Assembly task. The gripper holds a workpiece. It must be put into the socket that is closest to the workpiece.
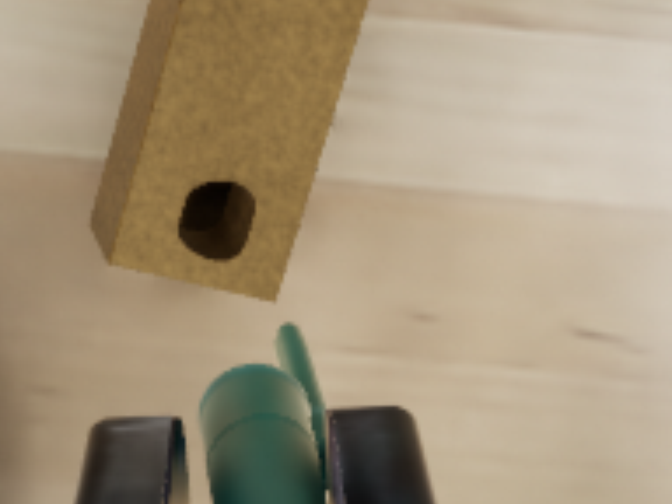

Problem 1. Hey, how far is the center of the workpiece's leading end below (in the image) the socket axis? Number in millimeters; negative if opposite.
3.6

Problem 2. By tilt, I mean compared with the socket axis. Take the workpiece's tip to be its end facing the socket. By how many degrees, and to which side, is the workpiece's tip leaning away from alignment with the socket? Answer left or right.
9 degrees, right

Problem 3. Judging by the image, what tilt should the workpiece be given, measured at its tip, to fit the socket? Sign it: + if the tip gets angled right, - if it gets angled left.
-9°

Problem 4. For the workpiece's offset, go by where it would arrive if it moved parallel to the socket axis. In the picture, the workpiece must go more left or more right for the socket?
More left
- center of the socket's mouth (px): [216, 220]
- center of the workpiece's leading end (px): [286, 335]
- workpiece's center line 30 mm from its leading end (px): [314, 462]
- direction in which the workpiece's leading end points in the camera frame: [-0.10, -0.38, 0.92]
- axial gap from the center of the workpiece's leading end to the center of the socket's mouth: 32.5 mm
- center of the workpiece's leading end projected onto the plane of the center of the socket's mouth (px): [223, 248]
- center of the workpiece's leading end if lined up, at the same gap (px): [278, 301]
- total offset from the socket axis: 3.7 mm
